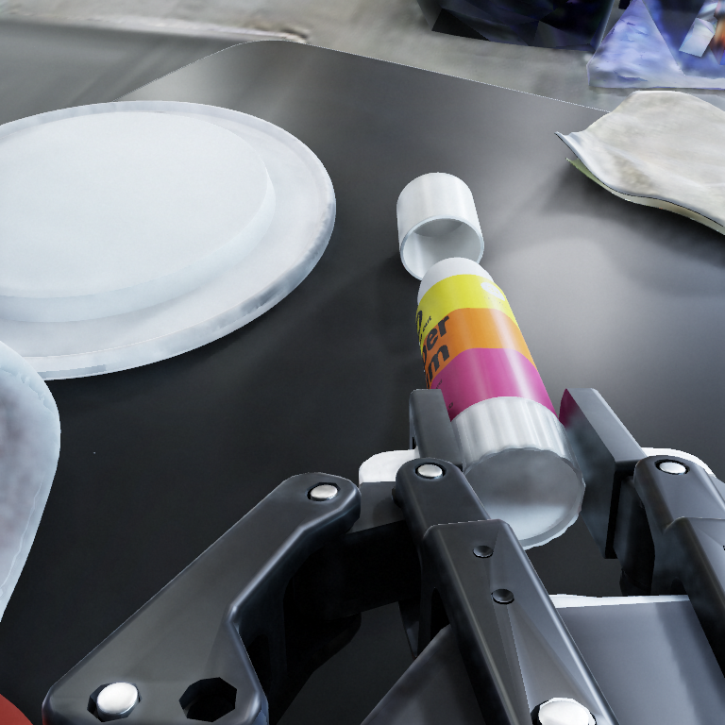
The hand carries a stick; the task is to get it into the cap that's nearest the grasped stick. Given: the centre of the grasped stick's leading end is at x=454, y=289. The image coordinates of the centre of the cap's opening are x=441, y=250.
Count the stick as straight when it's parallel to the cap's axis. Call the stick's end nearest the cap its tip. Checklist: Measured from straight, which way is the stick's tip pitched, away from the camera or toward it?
The tip is pitched 14° away from the camera.

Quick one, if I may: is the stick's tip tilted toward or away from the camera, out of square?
Away

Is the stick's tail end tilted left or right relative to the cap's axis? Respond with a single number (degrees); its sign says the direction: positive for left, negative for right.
-3

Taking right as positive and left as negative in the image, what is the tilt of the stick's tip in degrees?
-3°

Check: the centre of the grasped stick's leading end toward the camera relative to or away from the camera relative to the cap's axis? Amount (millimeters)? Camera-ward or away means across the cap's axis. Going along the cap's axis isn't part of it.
0 mm
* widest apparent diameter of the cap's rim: 78 px
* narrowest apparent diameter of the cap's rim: 62 px
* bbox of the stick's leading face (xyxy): [419, 256, 489, 321]
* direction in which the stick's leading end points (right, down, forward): [-0.01, -0.51, 0.86]
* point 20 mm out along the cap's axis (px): x=447, y=285
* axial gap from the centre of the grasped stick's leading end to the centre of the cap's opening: 23 mm
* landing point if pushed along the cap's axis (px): x=447, y=249
